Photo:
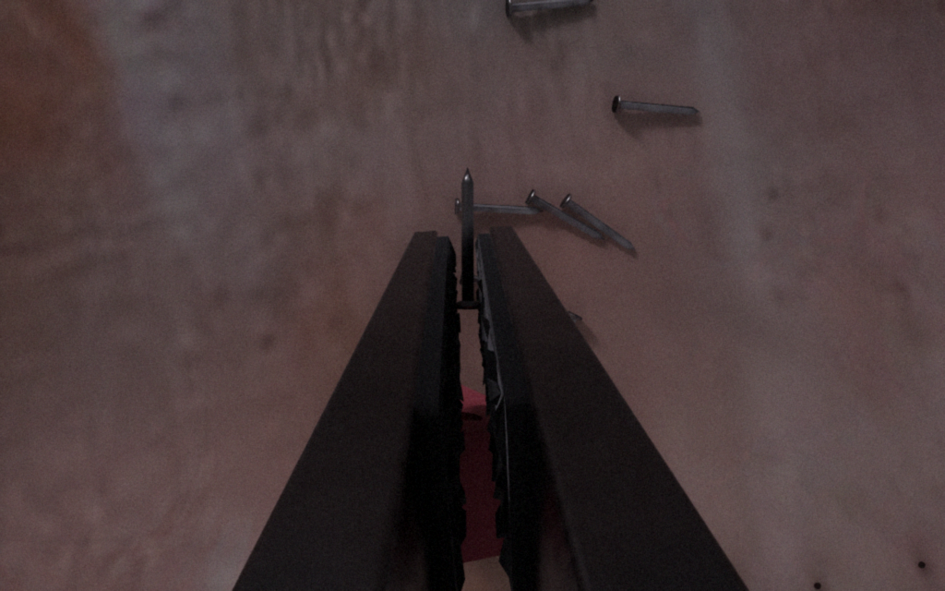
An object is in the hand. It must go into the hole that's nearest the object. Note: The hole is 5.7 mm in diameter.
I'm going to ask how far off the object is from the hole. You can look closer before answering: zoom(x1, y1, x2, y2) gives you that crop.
zoom(230, 70, 640, 480)
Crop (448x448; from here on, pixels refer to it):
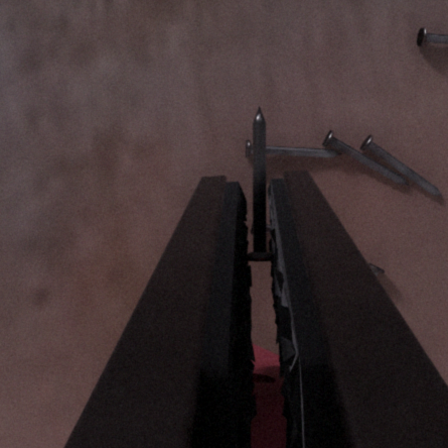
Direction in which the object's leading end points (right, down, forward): [0.00, 1.00, 0.09]
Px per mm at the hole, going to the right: 6.0
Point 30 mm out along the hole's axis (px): (283,198)

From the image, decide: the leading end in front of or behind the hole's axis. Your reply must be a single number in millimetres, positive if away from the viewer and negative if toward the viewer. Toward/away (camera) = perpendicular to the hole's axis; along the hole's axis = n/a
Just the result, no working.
-3.1
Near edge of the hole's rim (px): (258,382)

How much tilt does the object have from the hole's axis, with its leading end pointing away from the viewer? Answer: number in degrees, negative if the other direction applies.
5

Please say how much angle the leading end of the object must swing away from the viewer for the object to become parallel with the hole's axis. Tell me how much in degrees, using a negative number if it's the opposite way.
-5

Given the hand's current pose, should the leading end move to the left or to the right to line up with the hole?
Right

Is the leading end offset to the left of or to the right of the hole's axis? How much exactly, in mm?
2.5 mm left
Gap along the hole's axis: 19.5 mm
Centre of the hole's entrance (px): (259,378)
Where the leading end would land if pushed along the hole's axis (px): (243,380)
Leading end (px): (259,259)

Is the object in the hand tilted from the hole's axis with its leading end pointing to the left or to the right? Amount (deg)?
8° right
